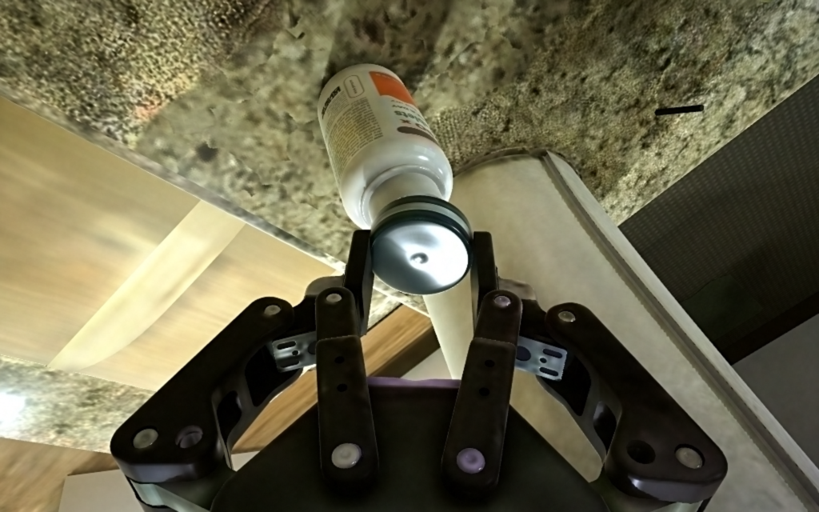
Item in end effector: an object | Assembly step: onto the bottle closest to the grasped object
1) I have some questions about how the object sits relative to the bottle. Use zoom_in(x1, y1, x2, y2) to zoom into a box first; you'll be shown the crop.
zoom_in(320, 130, 500, 310)
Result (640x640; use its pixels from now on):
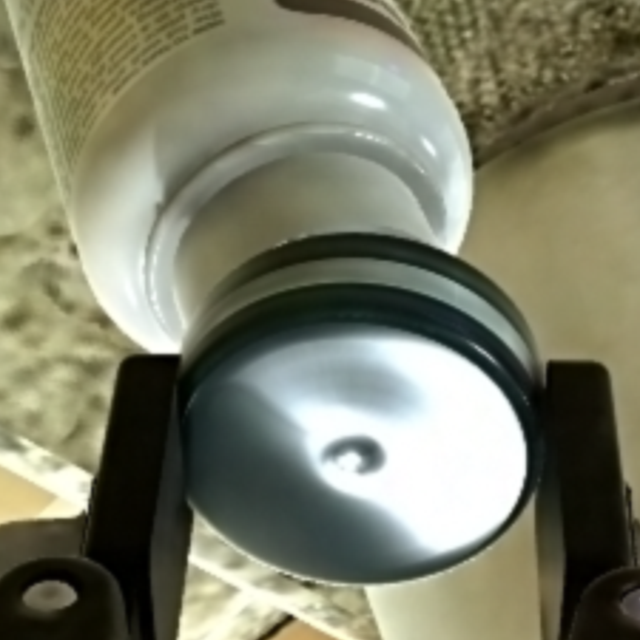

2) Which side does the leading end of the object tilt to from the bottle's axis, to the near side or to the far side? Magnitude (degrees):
9° to the far side

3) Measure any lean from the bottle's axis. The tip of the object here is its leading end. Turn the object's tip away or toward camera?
toward

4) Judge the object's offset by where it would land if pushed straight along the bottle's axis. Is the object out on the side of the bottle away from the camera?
No

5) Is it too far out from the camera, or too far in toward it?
Too far in toward the camera, 1 mm.

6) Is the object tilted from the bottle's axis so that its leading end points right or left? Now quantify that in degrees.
17° right

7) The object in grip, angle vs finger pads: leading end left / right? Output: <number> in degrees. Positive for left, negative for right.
-2
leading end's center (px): [360, 380]
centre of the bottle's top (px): [331, 335]
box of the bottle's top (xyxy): [197, 224, 462, 437]
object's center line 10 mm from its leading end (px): [355, 438]
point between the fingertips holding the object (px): [358, 425]
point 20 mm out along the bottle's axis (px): [381, 452]
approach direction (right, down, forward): [-0.26, -0.67, 0.69]
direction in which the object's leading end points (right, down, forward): [0.07, -0.65, 0.75]
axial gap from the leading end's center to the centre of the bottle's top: 10 mm
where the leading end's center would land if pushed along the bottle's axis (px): [335, 323]
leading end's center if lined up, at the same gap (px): [356, 392]
